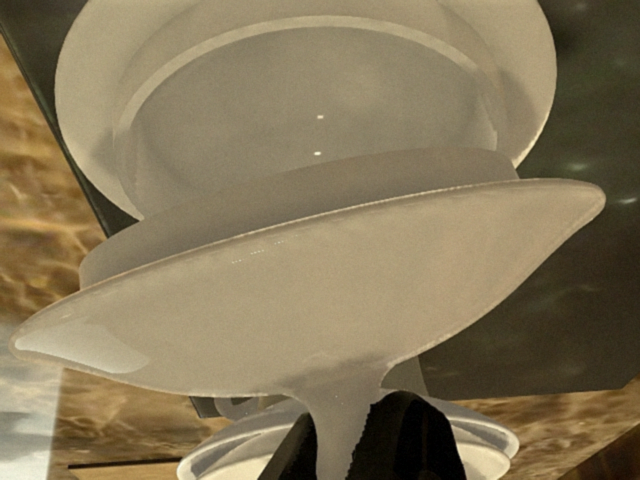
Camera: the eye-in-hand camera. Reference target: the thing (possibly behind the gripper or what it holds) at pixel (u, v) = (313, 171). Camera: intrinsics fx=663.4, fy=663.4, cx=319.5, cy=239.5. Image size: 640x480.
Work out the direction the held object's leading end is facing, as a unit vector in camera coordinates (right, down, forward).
[-0.24, -0.95, 0.19]

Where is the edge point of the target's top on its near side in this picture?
(304, 13)

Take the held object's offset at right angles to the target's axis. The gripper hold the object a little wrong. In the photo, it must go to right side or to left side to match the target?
Right side

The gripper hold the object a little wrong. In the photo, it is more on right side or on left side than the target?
Left side

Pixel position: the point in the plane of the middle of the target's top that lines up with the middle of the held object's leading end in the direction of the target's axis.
(296, 159)

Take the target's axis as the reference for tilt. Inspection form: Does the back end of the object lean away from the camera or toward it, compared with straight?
The back end leans 21° away from the camera.

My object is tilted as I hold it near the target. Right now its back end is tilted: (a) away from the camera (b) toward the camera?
a

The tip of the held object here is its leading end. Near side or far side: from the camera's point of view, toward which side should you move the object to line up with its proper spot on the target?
Far side

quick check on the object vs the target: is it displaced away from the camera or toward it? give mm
toward the camera, 4.1 mm

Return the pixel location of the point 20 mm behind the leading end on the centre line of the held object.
(329, 341)

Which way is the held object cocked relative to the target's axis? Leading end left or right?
left

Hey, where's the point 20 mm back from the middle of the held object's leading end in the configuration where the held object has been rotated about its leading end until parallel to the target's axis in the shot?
(308, 334)

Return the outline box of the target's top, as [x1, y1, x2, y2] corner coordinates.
[117, 14, 508, 266]

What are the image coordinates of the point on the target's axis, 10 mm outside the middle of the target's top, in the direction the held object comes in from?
(317, 213)
